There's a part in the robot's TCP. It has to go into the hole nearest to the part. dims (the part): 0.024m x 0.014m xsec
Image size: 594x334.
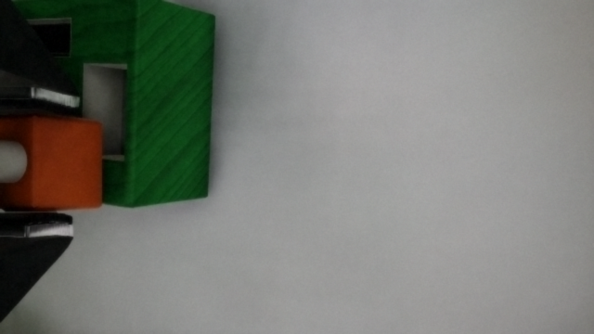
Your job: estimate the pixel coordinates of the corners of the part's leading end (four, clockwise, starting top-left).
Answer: [70, 125], [106, 122], [106, 207], [70, 207]

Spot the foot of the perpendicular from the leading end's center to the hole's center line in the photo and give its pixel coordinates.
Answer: [97, 111]

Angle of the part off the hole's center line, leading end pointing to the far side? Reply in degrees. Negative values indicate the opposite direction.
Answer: 1

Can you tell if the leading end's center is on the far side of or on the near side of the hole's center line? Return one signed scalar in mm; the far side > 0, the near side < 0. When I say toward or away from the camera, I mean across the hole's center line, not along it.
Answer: 3.8

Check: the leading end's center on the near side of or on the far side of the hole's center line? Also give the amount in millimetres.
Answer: far side, 3.8 mm

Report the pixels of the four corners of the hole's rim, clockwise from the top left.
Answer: [80, 62], [126, 62], [122, 162], [78, 157]

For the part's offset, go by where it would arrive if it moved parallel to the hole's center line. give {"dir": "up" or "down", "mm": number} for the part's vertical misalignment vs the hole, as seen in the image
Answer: {"dir": "down", "mm": 14.7}

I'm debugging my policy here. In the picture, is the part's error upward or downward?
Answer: Downward

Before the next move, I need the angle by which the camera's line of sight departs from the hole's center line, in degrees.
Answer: 45°

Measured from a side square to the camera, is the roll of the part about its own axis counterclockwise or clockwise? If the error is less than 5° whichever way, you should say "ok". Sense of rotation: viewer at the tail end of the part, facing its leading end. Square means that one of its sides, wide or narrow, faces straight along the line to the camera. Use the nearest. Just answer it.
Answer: ok

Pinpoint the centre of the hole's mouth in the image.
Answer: [101, 111]

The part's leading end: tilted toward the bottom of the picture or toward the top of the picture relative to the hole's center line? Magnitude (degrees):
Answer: down, 4°

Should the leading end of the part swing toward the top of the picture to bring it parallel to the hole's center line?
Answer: yes

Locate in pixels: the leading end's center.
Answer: [88, 165]

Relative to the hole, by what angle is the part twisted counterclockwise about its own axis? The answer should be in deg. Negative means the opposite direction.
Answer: 7

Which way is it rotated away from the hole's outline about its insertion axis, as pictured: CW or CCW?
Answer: CCW

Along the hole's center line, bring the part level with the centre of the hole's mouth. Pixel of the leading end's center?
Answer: [92, 165]

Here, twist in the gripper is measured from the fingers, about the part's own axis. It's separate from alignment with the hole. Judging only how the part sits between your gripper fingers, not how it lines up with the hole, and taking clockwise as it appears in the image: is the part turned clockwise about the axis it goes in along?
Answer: No

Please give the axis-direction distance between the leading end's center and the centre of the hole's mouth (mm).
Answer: 1.5 mm

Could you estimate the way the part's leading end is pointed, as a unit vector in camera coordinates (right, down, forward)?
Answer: [0.45, 0.03, 0.89]

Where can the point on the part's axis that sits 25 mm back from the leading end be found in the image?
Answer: [9, 161]
